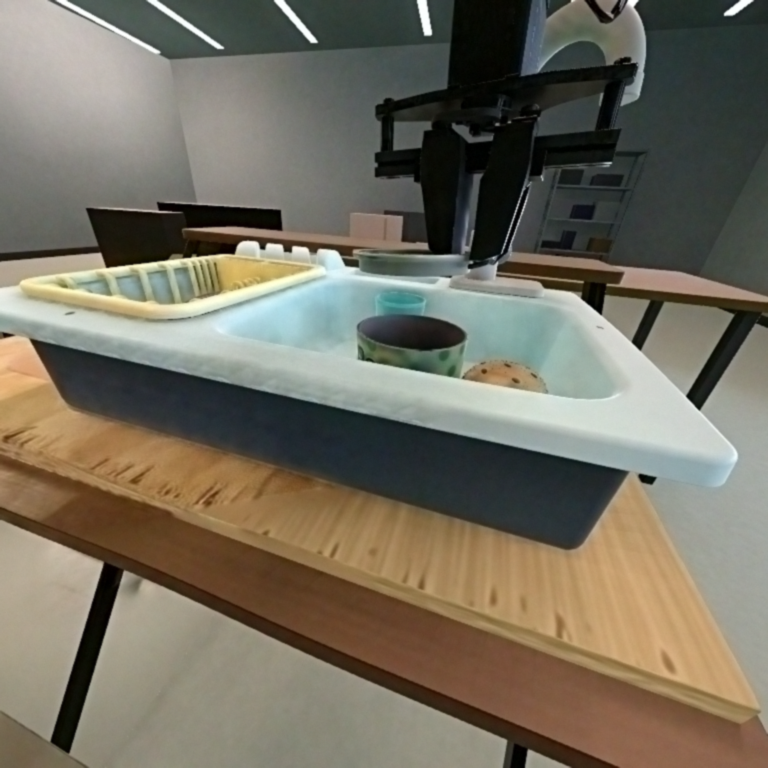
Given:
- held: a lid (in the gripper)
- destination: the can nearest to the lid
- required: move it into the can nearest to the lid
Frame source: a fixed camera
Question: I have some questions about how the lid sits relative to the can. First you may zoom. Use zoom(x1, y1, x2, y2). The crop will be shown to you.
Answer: zoom(330, 200, 530, 400)
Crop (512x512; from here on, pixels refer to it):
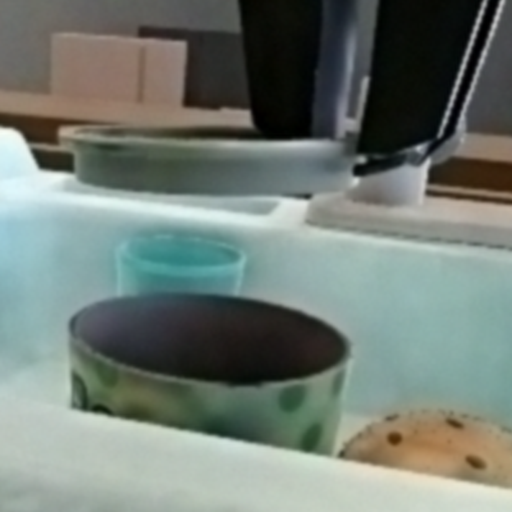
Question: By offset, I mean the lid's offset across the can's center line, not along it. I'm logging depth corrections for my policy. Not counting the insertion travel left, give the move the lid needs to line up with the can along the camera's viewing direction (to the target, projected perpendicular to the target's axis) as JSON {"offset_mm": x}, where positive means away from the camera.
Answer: {"offset_mm": -4.9}
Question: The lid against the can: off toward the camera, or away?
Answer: away
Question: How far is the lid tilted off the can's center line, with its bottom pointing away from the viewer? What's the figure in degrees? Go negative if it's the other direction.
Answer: -3
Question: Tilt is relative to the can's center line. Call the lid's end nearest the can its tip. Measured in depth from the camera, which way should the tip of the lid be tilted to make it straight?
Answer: Away from the camera
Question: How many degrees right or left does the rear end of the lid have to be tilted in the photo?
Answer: 3° right.
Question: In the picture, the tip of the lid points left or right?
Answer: right
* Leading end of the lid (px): (214,179)
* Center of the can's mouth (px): (209,331)
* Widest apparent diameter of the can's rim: 270 px
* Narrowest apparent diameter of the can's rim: 88 px
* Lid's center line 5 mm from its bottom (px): (216,154)
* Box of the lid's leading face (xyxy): [75, 167, 356, 196]
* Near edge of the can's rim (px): (205,382)
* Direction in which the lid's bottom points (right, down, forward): [-0.01, 0.90, 0.43]
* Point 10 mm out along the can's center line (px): (214,287)
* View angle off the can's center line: 71 degrees
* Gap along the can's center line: 31.4 mm
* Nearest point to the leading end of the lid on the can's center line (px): (225,184)
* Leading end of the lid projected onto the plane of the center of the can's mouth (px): (200,324)
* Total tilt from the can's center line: 4 degrees
